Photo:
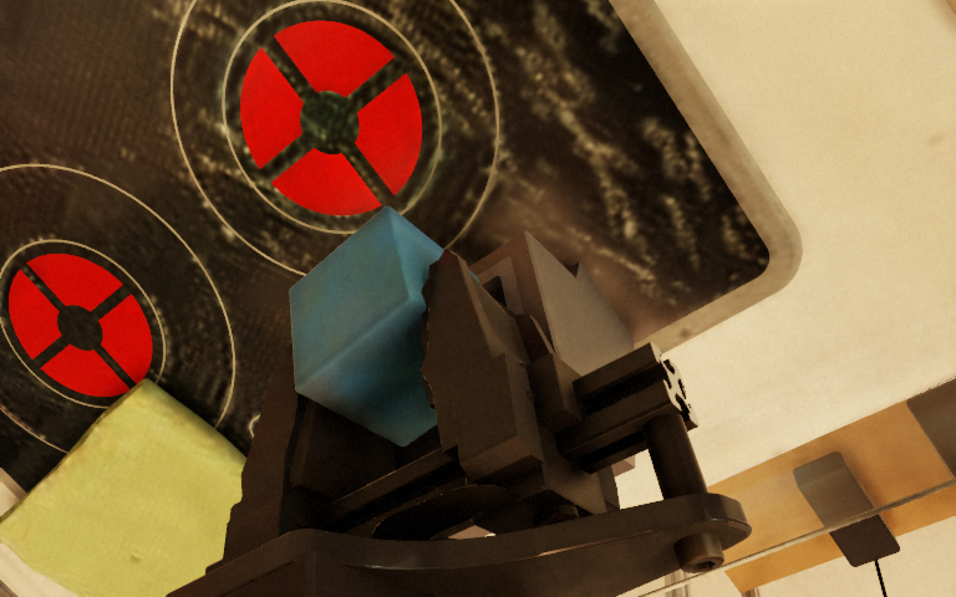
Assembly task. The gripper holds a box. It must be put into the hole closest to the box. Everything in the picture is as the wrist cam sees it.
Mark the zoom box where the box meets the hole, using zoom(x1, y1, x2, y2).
zoom(300, 170, 650, 520)
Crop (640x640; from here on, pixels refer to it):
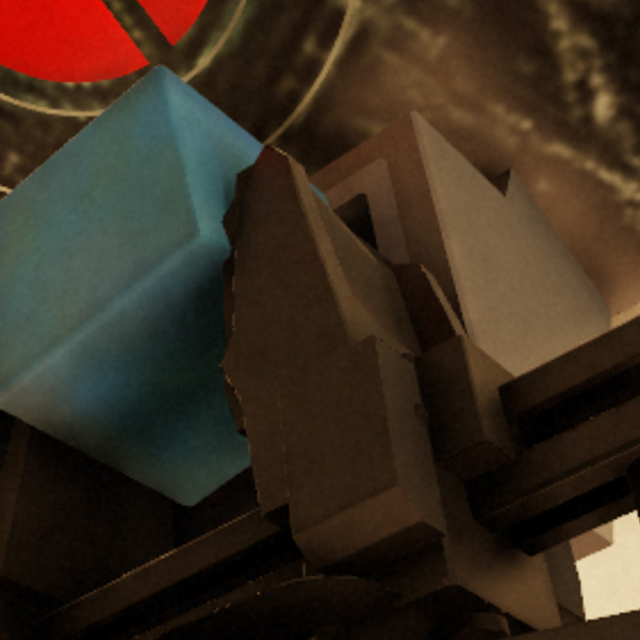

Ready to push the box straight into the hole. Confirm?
Not yet. Turn the box 8.0 degrees clockwise, as seen from its rear end. Then slide it straight in.

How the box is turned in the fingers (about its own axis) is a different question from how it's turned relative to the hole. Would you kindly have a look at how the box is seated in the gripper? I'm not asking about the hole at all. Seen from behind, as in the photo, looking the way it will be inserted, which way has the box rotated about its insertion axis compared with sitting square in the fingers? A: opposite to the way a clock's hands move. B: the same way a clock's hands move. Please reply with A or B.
A

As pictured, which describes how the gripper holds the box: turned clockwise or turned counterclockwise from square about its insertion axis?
It's held turned counterclockwise from square.
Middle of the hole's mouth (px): (277, 351)
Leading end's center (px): (262, 347)
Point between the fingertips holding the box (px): (186, 259)
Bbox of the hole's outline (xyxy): [169, 189, 410, 522]
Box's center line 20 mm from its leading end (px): (146, 270)
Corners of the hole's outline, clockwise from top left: (169, 311), (365, 189), (410, 400), (183, 522)
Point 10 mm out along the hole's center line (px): (223, 315)
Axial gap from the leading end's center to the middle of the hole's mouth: 2.3 mm
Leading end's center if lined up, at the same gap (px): (265, 343)
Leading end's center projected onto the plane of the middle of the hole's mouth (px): (275, 355)
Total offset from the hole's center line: 0.6 mm
